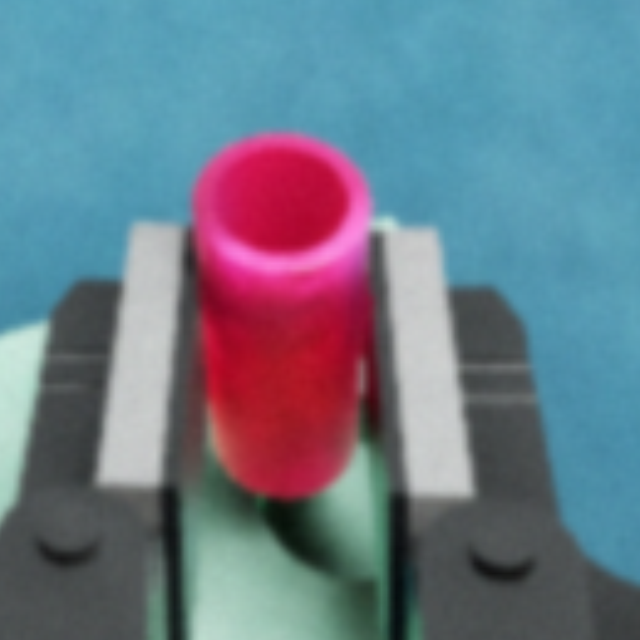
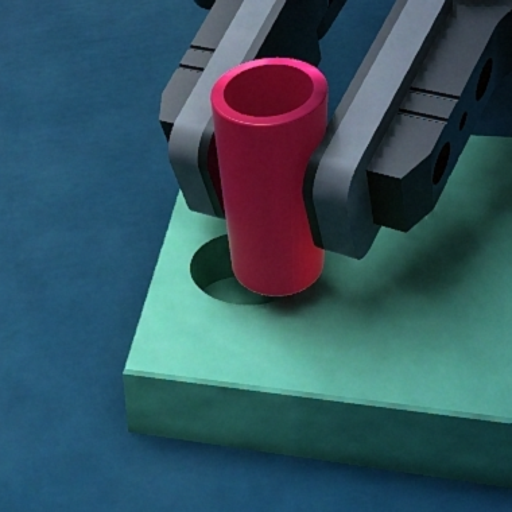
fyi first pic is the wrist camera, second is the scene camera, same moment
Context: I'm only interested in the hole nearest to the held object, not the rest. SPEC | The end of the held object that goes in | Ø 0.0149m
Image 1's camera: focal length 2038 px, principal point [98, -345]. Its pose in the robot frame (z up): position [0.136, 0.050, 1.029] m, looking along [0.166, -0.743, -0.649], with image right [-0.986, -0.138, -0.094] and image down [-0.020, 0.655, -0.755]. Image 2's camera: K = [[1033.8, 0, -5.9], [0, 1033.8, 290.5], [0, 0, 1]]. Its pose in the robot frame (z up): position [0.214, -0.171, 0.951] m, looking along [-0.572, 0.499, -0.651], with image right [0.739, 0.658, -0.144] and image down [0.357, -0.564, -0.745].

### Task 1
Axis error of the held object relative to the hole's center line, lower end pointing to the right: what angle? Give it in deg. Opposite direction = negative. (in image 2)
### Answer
+4
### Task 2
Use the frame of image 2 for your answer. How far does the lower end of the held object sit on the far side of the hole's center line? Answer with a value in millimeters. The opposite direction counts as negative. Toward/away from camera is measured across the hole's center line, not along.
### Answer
-5
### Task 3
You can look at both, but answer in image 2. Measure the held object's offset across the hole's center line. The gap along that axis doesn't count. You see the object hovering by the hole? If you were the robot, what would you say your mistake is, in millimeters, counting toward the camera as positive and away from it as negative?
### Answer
+5 mm
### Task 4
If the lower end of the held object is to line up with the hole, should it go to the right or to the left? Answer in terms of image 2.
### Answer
Left
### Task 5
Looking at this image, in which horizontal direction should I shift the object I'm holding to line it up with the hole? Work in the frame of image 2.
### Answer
To the left.
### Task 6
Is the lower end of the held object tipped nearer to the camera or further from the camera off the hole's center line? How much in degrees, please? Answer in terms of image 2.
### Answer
Further, 5 deg
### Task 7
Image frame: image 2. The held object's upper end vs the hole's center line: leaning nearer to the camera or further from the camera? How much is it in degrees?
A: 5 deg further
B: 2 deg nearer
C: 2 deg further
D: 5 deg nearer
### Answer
D
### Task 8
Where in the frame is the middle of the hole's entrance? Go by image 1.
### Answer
[352, 482]
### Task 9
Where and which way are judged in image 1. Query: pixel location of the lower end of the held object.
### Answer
[284, 437]
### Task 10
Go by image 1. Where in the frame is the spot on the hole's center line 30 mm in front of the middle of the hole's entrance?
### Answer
[347, 319]
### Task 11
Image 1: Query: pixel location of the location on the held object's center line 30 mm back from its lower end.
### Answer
[281, 240]
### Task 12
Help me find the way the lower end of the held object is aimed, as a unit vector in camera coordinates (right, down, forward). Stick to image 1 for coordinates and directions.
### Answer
[0.06, 0.82, 0.57]
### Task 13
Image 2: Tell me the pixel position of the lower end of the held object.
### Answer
[277, 266]
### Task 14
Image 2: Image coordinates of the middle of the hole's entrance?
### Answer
[247, 266]
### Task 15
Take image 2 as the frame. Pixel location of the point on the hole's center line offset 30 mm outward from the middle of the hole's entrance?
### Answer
[250, 118]
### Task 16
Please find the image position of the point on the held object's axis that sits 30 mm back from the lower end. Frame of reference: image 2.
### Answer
[269, 121]
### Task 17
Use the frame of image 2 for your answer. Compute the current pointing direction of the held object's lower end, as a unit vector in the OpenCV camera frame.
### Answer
[0.23, 0.69, 0.69]
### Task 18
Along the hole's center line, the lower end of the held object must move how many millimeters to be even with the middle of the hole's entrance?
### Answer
4 mm
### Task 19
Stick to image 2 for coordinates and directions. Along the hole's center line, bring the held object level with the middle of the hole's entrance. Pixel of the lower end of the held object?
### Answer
[276, 286]
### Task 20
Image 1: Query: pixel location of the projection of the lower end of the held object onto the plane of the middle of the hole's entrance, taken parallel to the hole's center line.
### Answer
[286, 459]
